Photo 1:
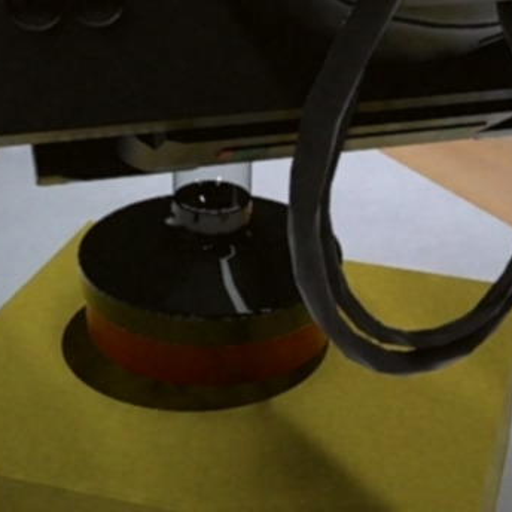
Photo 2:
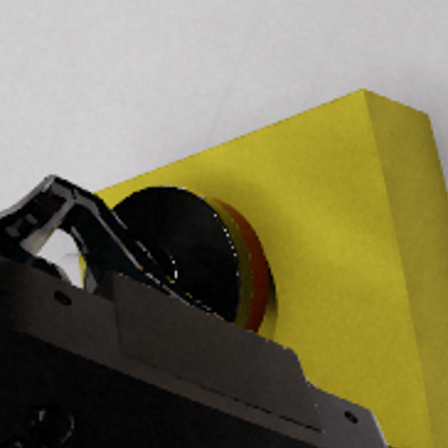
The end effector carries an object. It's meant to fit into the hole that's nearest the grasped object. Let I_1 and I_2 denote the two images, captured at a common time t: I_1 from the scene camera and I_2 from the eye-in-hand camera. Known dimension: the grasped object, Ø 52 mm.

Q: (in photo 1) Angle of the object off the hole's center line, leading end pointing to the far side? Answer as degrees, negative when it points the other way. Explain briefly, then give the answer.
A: If it were straight, the object would be seen about 60° from end-on
It's seen about 58° from end-on
Its rear end leans 60 - 58 = 2° to the near side, so its leading end points to the far side
Answer: 2

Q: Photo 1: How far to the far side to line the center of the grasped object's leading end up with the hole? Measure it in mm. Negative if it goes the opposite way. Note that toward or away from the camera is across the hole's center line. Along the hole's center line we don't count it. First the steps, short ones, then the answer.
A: Photo 1: leading end at (210, 317), hole at (196, 335)
Photo 2: leading end at (192, 284), hole at (195, 308)
Let g be the gap along the axis, d the offset away from photo 1's camera, and s the offset to the right in photo 1
s ≈ 2.9 mm
In photo 1 it looks 3.7 mm out along the axis: 0.86 g + 0.52 d = 3.7
In photo 2 it looks -6.5 mm across the axis (down is positive): -0.86 d - 0.5 s = -6.5
Solving: g = 0.8 mm, d = 5.9 mm
Answer: -5.9
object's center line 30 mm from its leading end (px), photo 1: (212, 184)
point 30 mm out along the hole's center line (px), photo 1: (195, 199)
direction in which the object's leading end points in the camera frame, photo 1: [-0.06, 0.88, 0.47]
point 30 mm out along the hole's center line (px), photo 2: (122, 309)
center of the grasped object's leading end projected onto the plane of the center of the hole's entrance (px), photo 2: (194, 284)
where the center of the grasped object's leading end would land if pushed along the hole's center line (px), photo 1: (210, 320)

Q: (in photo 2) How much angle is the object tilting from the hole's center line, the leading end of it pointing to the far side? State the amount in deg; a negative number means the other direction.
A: 1

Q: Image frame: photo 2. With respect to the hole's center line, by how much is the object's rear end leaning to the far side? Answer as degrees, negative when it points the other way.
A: -1
